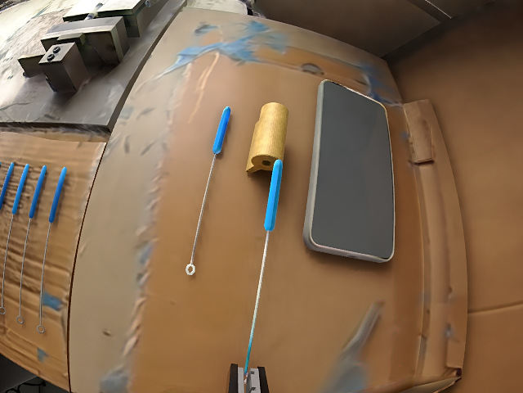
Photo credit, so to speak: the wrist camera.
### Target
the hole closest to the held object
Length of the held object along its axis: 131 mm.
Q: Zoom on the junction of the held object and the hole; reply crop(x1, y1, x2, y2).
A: crop(230, 120, 330, 220)
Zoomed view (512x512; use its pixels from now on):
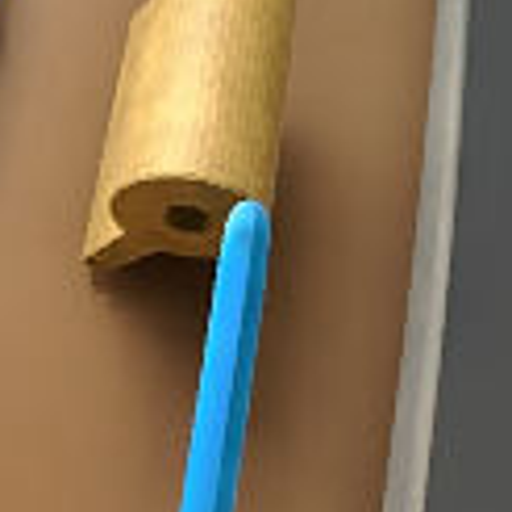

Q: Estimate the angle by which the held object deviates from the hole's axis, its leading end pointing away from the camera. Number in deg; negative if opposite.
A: 2

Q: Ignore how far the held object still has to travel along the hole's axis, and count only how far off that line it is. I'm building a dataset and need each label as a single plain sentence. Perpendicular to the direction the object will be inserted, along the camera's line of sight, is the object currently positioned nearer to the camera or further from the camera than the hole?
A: It is positioned nearer to the camera.

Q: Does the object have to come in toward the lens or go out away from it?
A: out
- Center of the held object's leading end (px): (251, 206)
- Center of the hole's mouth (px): (188, 219)
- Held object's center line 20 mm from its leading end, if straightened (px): (230, 356)
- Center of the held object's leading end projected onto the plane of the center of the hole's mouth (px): (252, 196)
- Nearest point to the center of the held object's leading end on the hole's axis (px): (186, 228)
